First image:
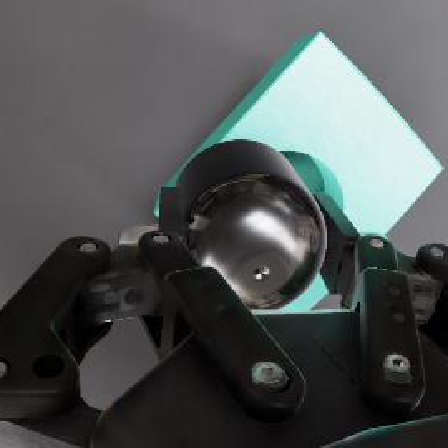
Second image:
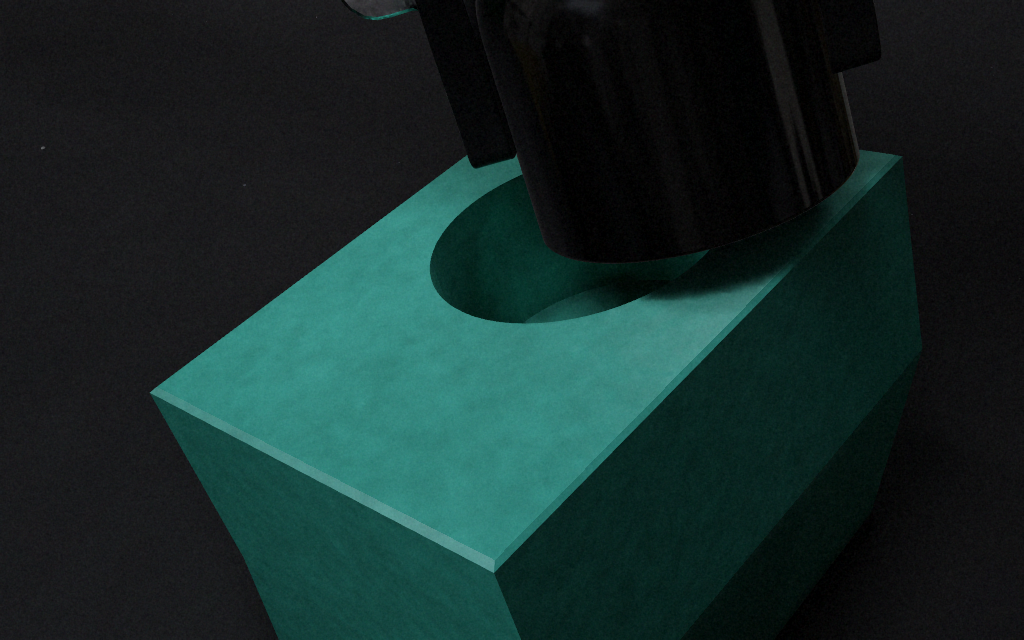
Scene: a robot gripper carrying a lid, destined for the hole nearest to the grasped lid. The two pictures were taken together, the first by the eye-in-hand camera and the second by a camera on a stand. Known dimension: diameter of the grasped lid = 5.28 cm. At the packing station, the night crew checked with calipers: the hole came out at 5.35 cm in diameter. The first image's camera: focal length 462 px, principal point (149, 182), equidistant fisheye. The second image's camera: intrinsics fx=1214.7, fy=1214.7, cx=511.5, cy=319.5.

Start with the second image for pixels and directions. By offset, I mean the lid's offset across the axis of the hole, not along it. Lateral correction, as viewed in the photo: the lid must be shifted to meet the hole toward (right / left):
Left

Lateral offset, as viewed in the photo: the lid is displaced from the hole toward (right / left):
Right

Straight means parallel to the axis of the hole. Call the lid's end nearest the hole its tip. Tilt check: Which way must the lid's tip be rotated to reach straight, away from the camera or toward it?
The tip must be rotated 10° away from the camera.

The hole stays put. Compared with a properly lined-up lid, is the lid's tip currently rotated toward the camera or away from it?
The tip is rotated 10° toward the camera.

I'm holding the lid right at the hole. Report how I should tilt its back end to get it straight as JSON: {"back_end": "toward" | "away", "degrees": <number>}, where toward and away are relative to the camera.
{"back_end": "toward", "degrees": 10}

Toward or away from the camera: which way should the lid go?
Away from the camera

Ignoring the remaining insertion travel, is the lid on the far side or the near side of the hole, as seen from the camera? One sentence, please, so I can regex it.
It is on the near side.

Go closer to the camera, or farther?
Farther.

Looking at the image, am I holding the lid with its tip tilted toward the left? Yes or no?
No
